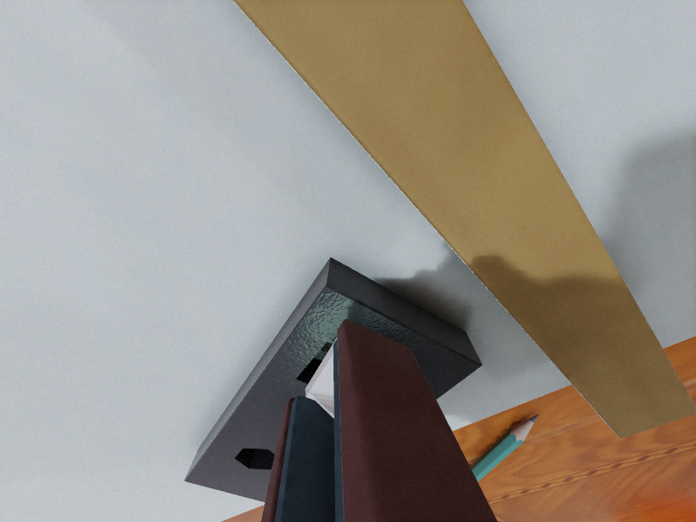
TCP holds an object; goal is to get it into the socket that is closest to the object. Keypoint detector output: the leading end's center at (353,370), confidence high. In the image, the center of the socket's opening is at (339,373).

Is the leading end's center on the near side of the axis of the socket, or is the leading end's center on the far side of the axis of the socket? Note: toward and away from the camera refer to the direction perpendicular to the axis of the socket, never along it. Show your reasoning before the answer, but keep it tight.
Leading end at (353,370), socket at (339,373)
Gap along the axis ≈ 7.1 mm
Pushed straight in, it lands at (353,351)
Its miss has a component of 22.9 px to the near side
Scale that way ≈ 2.05 px/mm
Offset = 22.9 / 2.05 = 11.2 mm
So: near side
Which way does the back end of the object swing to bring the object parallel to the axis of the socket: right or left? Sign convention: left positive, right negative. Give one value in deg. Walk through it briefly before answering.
Leading end at (353,370)
10 mm back along its center line: (363,400)
If it were straight, that would be at (354,402)
The difference has a component of 9.1 px right
At about 3.79 px/mm, that's 9.1 / 3.79 = 2.4 mm
Its back end leans asin(2.4 / 10) = 14° that way, so its leading end points left
So: 14
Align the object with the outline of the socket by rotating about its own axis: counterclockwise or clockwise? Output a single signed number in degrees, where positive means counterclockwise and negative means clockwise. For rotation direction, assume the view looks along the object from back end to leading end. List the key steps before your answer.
Across its leading end, its midline runs from (320,363) to (383,376)
Matched to the socket, that would run from (321,361) to (382,377)
So it's rolled about 4° counterclockwise
So: -4
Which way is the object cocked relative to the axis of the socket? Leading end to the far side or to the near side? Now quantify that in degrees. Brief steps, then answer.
Leading end at (353,370)
10 mm back along its center line: (363,400)
If it were straight, that would be at (354,402)
The difference has a component of 0.9 px to the near side
At about 2.29 px/mm, that's 0.9 / 2.29 = 0.4 mm
Its back end leans asin(0.4 / 10) = 2° that way, so its leading end points to the far side
So: far side, 2°
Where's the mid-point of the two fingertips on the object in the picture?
(346,387)
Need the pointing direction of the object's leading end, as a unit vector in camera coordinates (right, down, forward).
[-0.22, -0.45, 0.86]
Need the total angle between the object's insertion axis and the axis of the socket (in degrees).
14°
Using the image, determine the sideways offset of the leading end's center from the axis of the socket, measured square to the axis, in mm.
12.0 mm
